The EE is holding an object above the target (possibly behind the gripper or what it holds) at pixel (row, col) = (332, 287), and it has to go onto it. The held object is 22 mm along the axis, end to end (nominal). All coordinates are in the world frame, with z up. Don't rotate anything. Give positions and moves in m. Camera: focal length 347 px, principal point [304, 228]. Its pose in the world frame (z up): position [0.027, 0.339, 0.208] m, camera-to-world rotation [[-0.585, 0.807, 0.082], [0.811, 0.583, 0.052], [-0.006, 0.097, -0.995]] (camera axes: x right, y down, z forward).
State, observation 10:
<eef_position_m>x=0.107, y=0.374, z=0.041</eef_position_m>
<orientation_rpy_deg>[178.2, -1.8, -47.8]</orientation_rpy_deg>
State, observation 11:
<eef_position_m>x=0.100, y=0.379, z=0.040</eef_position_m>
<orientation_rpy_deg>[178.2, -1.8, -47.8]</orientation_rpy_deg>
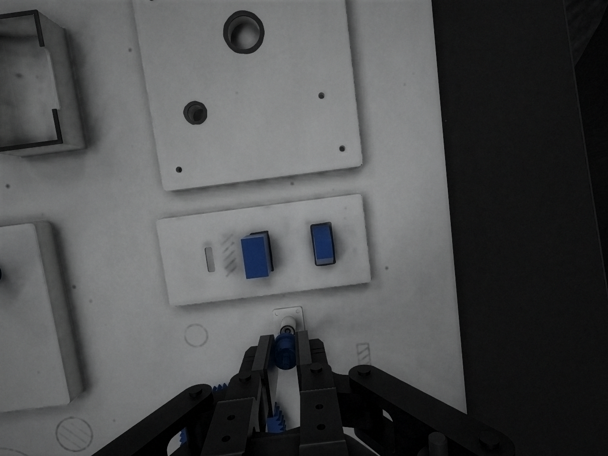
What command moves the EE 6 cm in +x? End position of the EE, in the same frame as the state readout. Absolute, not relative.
x=0.160, y=0.379, z=0.040
